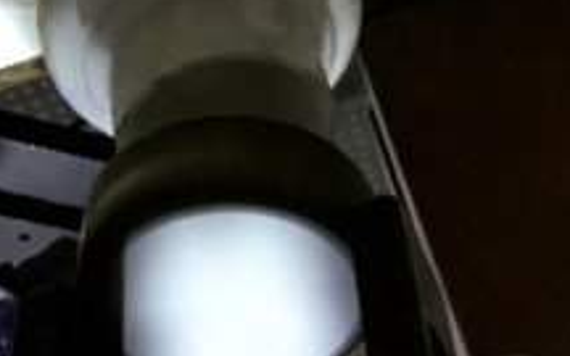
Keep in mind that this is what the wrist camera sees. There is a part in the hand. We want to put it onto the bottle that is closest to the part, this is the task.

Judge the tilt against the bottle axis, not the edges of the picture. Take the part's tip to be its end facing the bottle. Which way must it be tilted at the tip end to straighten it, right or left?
left
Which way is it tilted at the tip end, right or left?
right
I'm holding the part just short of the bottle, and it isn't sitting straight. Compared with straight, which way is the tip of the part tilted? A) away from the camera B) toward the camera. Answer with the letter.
A
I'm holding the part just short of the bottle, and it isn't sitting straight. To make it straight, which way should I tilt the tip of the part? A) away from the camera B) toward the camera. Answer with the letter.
B
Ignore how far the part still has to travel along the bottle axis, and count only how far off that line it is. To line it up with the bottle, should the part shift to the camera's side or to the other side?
the camera's side
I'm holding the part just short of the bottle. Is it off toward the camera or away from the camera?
It's off away from the camera.
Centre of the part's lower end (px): (231, 225)
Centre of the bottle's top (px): (228, 137)
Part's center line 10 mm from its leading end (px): (231, 280)
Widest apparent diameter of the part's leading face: 294 px
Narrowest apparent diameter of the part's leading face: 211 px
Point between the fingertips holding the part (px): (237, 283)
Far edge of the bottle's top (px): (243, 209)
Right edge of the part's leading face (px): (378, 209)
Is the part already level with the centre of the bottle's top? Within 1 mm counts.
No
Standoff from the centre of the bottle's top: 11.1 mm
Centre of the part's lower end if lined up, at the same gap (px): (241, 196)
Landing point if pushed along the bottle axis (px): (219, 167)
